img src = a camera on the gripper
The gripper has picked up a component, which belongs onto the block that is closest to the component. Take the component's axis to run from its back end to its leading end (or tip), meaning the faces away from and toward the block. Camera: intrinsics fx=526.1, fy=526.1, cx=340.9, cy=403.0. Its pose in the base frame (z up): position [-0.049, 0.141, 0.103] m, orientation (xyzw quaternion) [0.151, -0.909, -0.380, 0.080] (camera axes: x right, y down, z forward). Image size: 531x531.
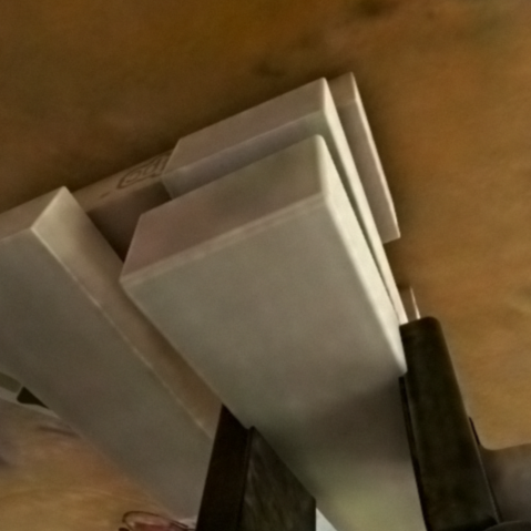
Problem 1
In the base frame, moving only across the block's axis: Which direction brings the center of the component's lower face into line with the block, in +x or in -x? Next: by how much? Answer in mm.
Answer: 0.3 mm +x
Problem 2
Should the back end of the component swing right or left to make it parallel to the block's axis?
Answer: Left
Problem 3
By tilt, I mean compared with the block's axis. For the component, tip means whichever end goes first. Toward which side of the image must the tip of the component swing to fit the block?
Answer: Right
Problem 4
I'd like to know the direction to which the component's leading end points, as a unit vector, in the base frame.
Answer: [0.06, -0.03, -1.00]
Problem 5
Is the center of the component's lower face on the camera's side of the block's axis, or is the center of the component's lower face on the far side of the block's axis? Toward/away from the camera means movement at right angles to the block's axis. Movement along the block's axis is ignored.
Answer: Camera's side
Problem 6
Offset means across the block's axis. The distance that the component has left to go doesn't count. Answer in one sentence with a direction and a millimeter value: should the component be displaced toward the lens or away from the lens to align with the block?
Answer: It should be displaced 0.6 mm away from the lens.
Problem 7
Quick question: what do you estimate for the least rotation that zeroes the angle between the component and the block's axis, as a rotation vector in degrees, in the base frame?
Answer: [2, 4, 0]
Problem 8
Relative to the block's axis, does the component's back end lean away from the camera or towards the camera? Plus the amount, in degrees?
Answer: 3.0° away
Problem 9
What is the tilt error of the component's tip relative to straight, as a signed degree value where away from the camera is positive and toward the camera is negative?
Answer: -3.0°
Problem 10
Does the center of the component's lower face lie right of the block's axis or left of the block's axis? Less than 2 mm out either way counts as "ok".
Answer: ok
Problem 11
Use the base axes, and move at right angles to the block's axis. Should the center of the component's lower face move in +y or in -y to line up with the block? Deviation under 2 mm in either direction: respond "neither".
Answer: neither
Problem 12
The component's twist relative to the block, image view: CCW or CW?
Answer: CCW
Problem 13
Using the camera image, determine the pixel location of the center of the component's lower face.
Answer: [342, 375]
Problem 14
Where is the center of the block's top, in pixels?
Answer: [337, 350]
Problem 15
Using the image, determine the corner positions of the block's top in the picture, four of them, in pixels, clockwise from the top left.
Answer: [154, 176], [327, 104], [449, 456], [343, 481]
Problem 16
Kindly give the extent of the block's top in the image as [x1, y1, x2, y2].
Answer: [154, 104, 449, 481]
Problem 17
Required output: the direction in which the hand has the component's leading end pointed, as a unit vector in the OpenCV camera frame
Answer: [-0.08, -0.75, 0.66]
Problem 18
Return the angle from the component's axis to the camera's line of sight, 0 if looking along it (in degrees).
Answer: 45.7
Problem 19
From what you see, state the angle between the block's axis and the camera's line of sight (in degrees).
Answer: 39.9
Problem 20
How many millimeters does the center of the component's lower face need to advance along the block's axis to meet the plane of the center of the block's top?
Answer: 7.2 mm
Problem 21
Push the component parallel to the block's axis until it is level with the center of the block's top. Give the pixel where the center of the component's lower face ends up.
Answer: [341, 347]
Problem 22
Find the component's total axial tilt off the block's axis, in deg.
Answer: 4.1
